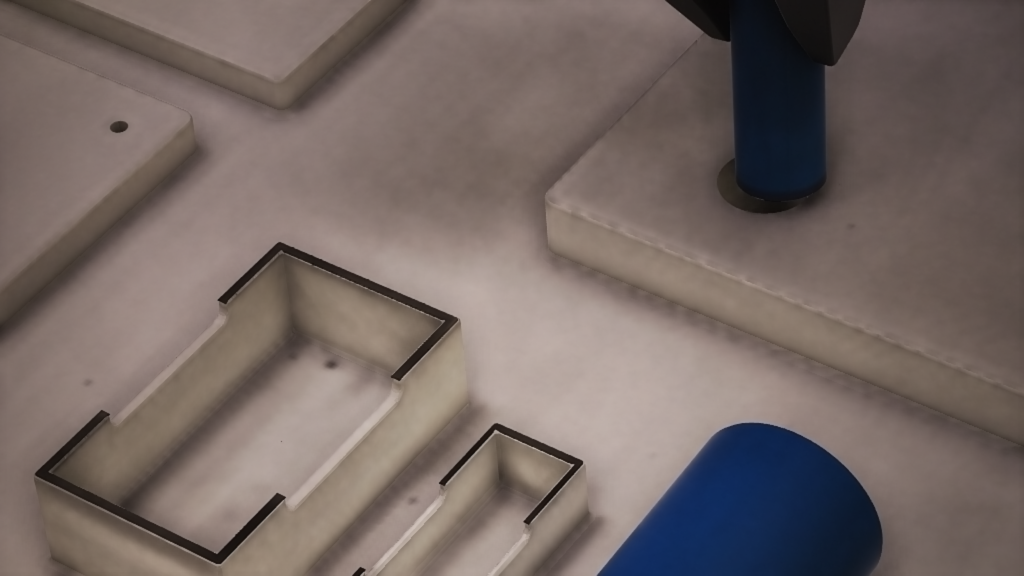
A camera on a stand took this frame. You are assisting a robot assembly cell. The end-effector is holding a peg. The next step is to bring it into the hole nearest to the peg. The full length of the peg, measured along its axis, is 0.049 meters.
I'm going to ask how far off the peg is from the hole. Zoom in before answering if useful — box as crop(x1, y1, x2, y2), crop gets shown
crop(640, 0, 940, 300)
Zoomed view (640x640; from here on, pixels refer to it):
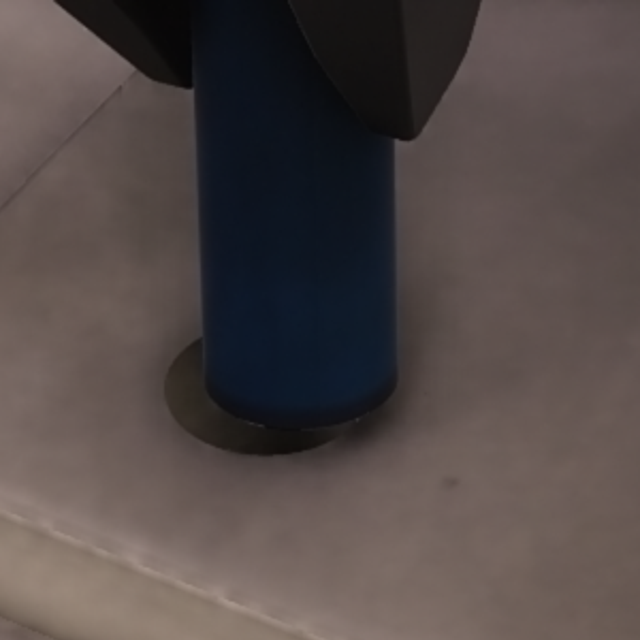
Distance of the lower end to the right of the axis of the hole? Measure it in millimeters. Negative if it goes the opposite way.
3
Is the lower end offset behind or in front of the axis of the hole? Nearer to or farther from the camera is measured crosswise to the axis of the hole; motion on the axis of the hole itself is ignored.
in front
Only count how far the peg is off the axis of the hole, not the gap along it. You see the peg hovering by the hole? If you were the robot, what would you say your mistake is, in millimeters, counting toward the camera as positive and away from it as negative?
+2 mm
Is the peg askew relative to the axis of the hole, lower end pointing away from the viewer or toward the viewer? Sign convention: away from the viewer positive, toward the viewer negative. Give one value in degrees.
-8
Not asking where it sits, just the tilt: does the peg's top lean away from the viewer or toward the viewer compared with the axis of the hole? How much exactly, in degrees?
away, 8 degrees
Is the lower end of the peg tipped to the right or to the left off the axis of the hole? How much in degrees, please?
right, 1 degree
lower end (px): (301, 381)
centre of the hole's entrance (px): (267, 386)
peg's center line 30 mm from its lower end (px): (293, 64)
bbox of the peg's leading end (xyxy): [204, 329, 398, 433]
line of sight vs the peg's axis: 57 degrees
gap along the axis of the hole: 2 mm
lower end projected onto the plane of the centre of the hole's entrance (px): (301, 400)
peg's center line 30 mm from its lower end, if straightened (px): (299, 94)
